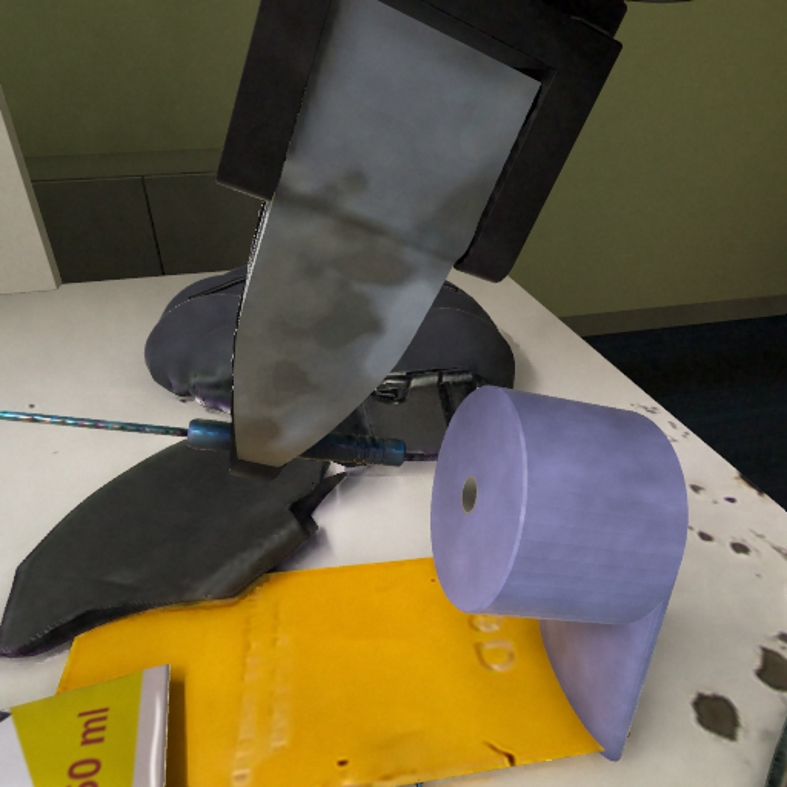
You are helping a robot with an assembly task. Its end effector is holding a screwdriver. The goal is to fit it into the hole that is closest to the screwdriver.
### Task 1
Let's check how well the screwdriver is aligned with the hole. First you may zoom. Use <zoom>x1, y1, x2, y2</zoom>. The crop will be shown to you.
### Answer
<zoom>220, 360, 490, 630</zoom>
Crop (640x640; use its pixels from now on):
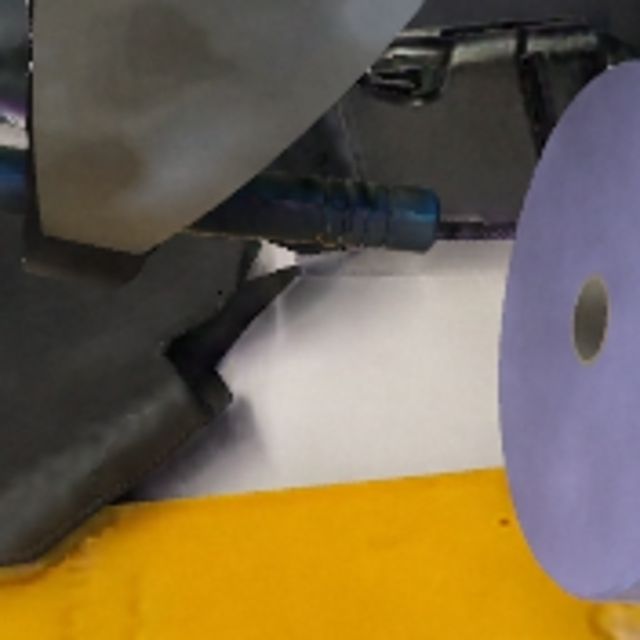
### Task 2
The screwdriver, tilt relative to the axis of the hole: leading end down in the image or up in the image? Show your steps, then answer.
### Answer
Leading end at [432, 221]
30 mm back along its center line: [105, 190]
If it were straight, that would be at [107, 174]
The difference has a component of 15.7 px down in the image
At about 11.44 px/mm, that's 15.7 / 11.44 = 1.4 mm
Its back end leans asin(1.4 / 30) = 3° that way, so its leading end points up in the image
Final answer: up
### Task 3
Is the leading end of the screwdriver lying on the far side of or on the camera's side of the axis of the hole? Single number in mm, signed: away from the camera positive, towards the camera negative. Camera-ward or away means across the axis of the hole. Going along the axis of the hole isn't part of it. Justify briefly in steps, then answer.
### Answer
Leading end at [432, 221], hole at [589, 319]
Gap along the axis ≈ 15.4 mm
Pushed straight in, it lands at [583, 242]
Its miss has a component of 15.0 px away from the camera
Scale that way ≈ 4.19 px/mm
Offset = 15.0 / 4.19 = 3.6 mm
Final answer: 3.6
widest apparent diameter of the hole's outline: 81 px
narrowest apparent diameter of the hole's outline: 32 px
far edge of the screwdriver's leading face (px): [423, 220]
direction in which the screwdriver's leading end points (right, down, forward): [0.96, 0.12, 0.25]
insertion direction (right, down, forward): [0.95, 0.16, 0.26]
